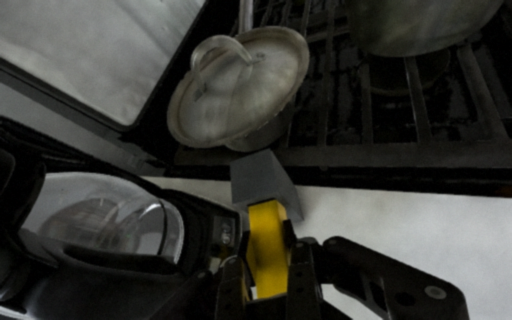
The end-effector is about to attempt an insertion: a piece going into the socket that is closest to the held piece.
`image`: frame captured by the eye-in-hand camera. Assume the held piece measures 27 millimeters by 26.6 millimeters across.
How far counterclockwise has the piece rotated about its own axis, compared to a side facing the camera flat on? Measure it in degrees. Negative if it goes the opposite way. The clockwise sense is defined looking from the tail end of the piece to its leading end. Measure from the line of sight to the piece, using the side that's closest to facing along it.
18

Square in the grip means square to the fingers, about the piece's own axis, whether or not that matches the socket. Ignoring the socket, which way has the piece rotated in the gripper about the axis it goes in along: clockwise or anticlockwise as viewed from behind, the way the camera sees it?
anticlockwise

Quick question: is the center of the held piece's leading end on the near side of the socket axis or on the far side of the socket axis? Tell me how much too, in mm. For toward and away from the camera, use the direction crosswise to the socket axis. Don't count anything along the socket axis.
Can't tell exactly from this view: somewhere between 9.0 mm to the near side and 2.0 mm to the far side. A closer look or another angle would help.

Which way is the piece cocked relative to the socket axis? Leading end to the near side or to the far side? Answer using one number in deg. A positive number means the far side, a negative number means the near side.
0

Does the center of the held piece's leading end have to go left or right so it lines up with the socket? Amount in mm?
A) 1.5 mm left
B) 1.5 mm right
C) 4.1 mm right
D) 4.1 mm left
A
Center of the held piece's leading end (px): [267, 207]
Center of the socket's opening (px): [265, 205]
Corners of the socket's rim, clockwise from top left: [245, 204], [274, 197], [283, 206], [257, 212]
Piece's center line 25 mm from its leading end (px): [271, 235]
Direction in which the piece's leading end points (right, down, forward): [-0.12, -0.83, 0.55]
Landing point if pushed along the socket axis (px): [266, 204]
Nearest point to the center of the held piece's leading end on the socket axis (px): [265, 208]
